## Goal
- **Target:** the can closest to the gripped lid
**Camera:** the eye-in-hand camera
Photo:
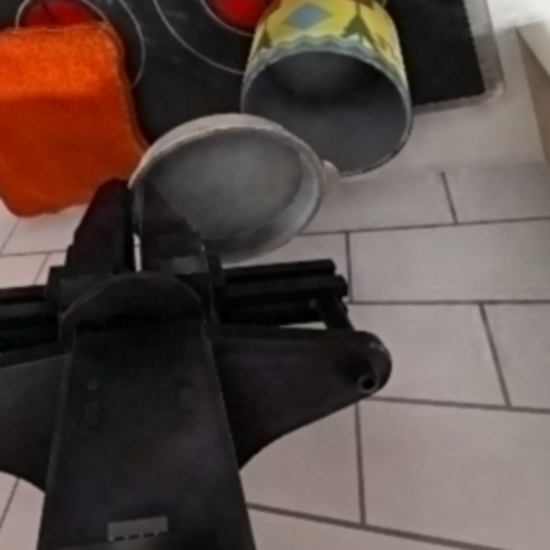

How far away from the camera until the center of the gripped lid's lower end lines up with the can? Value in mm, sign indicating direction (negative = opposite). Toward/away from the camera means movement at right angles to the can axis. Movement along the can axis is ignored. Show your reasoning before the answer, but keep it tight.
Leading end at (220, 179), can at (321, 117)
Gap along the axis ≈ 37.4 mm
Pushed straight in, it lands at (238, 109)
Its miss has a component of 6.9 px away from the camera
Scale that way ≈ 1.99 px/mm
Offset = 6.9 / 1.99 = 3.5 mm
Answer: -3.5

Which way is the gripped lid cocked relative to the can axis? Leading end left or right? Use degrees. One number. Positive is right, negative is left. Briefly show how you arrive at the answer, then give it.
Leading end at (220, 179)
10 mm back along its center line: (226, 203)
If it were straight, that would be at (215, 203)
The difference has a component of 11.1 px right
At about 3.16 px/mm, that's 11.1 / 3.16 = 3.5 mm
Its back end leans asin(3.5 / 10) = 20° that way, so its leading end points left
Answer: -20

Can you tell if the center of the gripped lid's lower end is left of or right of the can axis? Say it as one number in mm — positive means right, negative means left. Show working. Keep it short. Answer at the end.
Leading end at (220, 179), can at (321, 117)
Gap along the axis ≈ 37.4 mm
Pushed straight in, it lands at (238, 109)
Its miss has a component of 83.3 px left
Scale that way ≈ 2.65 px/mm
Offset = 83.3 / 2.65 = 31.4 mm
Answer: -31.4

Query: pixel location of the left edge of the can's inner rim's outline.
(243, 103)

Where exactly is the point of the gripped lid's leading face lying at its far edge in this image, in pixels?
(217, 235)
